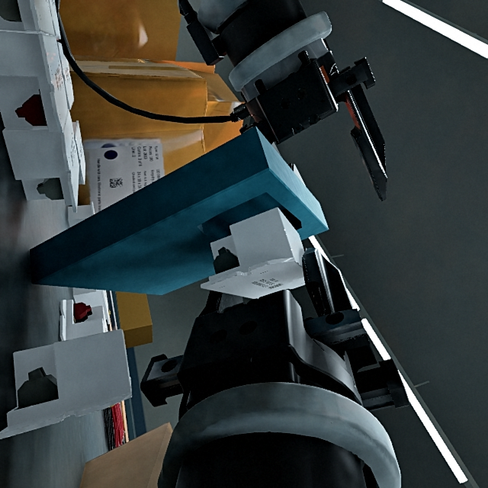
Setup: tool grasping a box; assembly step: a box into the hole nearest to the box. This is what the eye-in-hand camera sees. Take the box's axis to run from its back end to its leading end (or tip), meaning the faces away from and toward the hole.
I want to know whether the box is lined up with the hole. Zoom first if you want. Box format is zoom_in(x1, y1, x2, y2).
zoom_in(180, 140, 380, 340)
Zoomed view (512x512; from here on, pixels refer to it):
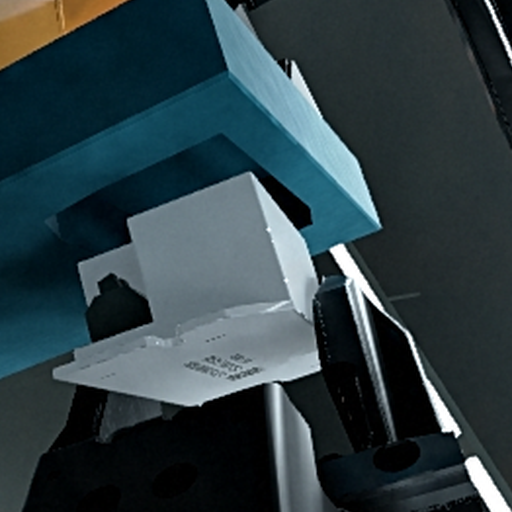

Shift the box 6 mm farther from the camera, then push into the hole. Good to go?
Not yet. That move goes the wrong way. Twist the box 6.4° counterclockwise, as seen from its back end. Move the box 6 mm closer to the camera. Then push it straight in.

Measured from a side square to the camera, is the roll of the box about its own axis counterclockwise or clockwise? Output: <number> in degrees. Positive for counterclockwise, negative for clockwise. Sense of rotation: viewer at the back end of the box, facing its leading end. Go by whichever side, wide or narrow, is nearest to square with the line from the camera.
12.6
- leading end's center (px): [198, 250]
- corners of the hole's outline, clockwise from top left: [22, 224], [221, 132], [326, 221], [172, 284]
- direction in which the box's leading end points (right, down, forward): [-0.26, -0.92, 0.30]
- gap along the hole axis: 4 mm
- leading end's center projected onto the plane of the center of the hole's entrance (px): [193, 233]
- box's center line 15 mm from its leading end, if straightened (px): [217, 316]
